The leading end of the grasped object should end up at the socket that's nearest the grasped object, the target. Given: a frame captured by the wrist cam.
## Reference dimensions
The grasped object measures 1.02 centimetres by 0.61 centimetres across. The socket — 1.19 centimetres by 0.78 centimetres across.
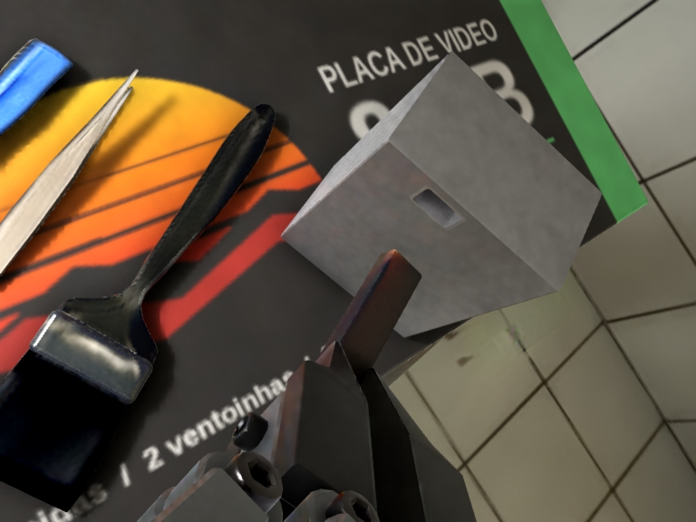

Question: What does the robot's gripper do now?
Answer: Turn the grasped object 9.3° counterclockwise, as seen from its tail end. Then push it straight in.
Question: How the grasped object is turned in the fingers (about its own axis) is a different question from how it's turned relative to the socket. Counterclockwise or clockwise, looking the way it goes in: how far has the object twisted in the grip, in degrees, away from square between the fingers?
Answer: clockwise, 8.4 degrees
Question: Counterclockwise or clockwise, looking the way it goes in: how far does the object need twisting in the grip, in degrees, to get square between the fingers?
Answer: counterclockwise, 8.4 degrees
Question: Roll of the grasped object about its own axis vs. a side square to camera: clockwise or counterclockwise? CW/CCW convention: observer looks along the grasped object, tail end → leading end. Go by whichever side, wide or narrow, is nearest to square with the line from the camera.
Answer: Clockwise
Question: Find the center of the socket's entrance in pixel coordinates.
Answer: [437, 208]
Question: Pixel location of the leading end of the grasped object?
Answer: [402, 263]
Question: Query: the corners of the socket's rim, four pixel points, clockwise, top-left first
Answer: [411, 198], [428, 187], [463, 218], [445, 228]
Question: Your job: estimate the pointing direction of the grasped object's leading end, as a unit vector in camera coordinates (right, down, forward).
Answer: [0.47, -0.75, 0.47]
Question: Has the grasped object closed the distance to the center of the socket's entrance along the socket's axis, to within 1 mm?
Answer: No
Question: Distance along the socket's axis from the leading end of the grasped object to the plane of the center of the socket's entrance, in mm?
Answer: 19 mm
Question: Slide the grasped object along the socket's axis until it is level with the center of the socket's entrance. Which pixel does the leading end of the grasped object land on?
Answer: [435, 208]
